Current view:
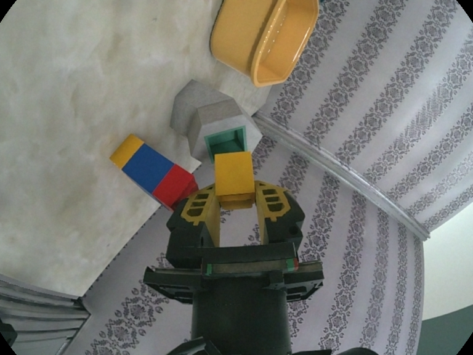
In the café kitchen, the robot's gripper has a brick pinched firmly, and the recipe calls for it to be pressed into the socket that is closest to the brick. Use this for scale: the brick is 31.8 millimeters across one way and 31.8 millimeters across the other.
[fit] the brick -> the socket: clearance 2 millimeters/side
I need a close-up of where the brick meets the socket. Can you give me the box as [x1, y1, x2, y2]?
[180, 80, 330, 230]
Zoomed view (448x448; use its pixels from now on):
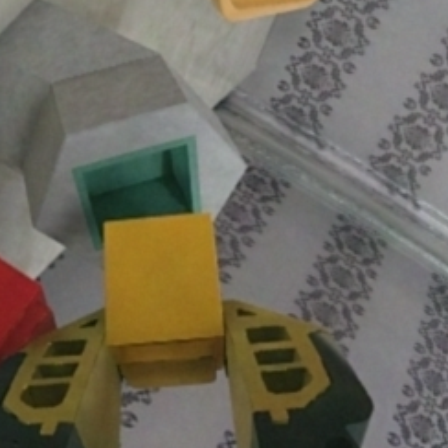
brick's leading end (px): [162, 243]
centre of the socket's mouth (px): [142, 196]
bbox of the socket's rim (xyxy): [81, 143, 194, 243]
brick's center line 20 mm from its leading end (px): [165, 301]
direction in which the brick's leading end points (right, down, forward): [-0.06, -0.91, 0.42]
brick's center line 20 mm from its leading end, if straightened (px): [181, 291]
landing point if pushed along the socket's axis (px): [142, 192]
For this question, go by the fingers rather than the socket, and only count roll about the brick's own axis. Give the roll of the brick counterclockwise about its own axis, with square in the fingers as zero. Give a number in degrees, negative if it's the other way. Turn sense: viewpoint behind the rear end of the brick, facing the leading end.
0
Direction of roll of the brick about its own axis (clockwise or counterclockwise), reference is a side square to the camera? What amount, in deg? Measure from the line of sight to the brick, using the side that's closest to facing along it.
3° counterclockwise
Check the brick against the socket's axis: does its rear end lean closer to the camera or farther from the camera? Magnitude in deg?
9° farther
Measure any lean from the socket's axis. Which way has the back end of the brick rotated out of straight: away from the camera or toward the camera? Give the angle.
Away from the camera, 9°
